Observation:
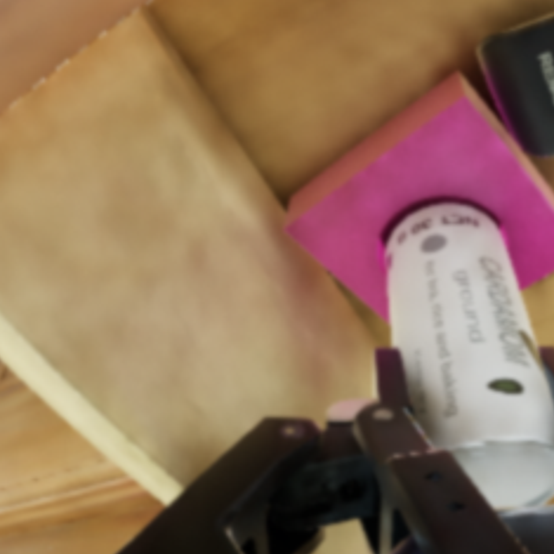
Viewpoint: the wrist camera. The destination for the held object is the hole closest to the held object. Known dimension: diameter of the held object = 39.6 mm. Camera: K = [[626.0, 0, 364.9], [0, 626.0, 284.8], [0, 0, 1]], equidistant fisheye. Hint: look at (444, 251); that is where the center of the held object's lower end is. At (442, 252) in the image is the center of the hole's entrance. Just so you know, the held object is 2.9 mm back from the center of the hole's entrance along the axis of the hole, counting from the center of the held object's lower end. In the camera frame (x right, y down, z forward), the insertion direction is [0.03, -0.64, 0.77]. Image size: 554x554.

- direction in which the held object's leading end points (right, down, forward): [-0.03, -0.65, 0.76]
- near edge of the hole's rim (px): (436, 196)
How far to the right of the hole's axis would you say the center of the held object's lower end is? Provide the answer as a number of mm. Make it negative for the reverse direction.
1
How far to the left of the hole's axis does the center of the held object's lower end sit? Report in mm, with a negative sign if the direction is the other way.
-1
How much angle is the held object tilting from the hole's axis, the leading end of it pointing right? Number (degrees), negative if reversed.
-3
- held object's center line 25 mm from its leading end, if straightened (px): (449, 301)
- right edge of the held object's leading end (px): (502, 243)
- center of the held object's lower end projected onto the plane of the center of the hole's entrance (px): (443, 246)
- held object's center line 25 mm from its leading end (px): (454, 302)
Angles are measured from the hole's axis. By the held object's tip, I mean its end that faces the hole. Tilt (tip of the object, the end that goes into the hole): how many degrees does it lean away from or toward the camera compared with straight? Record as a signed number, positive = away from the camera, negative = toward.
-2°
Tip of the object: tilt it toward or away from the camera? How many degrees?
Away, 2°
